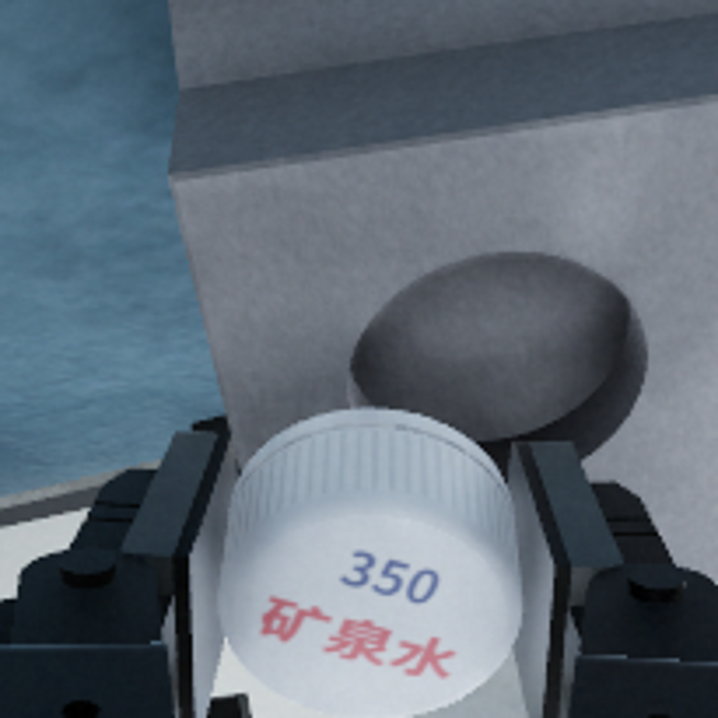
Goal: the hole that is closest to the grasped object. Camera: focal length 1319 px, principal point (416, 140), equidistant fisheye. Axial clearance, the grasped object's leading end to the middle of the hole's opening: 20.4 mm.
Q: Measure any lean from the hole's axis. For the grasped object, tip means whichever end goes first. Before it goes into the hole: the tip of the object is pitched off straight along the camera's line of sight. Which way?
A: Away from the lens
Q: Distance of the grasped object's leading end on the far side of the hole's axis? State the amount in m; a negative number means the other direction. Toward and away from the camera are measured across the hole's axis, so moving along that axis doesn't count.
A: 0.0018
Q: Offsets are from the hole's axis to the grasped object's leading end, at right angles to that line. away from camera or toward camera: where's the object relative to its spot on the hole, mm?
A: away from camera, 1.8 mm
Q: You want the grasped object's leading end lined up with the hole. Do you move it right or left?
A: right
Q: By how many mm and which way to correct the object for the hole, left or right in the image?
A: 18.4 mm right
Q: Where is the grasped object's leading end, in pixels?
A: (371, 525)
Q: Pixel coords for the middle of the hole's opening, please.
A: (500, 379)
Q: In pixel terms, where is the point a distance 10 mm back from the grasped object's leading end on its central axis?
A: (370, 580)
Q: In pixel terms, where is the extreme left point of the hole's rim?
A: (350, 404)
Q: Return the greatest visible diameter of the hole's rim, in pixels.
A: 302
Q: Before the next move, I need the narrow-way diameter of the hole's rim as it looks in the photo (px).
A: 232
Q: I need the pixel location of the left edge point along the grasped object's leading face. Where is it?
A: (232, 540)
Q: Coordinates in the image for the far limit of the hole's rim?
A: (514, 487)
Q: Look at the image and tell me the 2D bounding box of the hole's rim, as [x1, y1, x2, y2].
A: [348, 251, 647, 490]
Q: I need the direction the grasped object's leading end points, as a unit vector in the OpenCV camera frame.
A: [-0.02, -0.36, 0.93]
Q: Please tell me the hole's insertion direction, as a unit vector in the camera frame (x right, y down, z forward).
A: [-0.10, -0.47, 0.88]
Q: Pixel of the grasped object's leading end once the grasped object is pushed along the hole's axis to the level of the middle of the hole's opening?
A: (359, 414)
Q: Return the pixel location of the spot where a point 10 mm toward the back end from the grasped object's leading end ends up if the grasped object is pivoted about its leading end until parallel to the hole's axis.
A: (378, 587)
